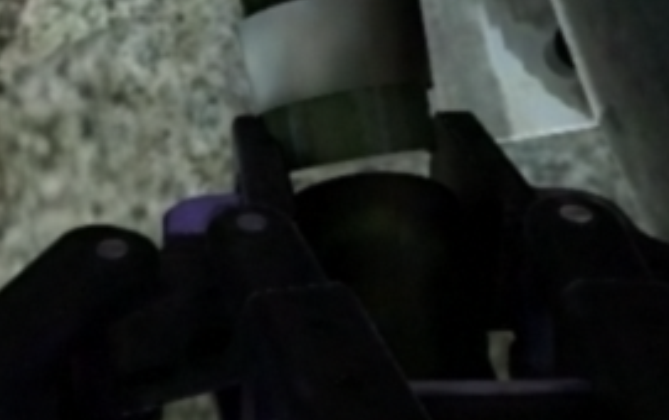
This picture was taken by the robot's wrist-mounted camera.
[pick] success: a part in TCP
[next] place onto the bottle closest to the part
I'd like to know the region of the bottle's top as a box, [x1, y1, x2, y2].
[275, 149, 439, 178]
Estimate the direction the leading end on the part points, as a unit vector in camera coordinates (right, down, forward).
[-0.02, -0.79, 0.61]
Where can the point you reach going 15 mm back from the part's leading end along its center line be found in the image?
(378, 305)
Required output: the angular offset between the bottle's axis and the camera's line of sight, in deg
87
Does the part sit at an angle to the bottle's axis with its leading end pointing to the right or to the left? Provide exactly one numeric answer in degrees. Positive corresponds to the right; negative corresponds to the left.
+2
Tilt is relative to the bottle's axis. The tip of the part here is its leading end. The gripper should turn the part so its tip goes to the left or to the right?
So the tip goes to the left.
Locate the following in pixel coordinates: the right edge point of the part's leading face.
(459, 206)
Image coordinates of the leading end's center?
(365, 218)
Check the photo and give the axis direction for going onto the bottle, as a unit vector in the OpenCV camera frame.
[-0.16, -0.97, 0.20]
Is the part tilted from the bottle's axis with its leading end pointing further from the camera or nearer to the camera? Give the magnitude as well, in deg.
27° further
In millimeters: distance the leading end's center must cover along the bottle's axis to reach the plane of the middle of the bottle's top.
9 mm
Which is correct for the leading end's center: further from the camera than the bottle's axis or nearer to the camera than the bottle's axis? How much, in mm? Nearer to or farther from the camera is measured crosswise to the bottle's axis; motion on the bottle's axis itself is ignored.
Unclear from this view: probably between 6 mm nearer and 25 mm further. I'd look again from closer, or from another side.
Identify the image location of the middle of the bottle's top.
(355, 164)
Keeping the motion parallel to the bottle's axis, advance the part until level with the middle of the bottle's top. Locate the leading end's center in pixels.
(354, 164)
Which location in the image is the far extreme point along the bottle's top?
(356, 168)
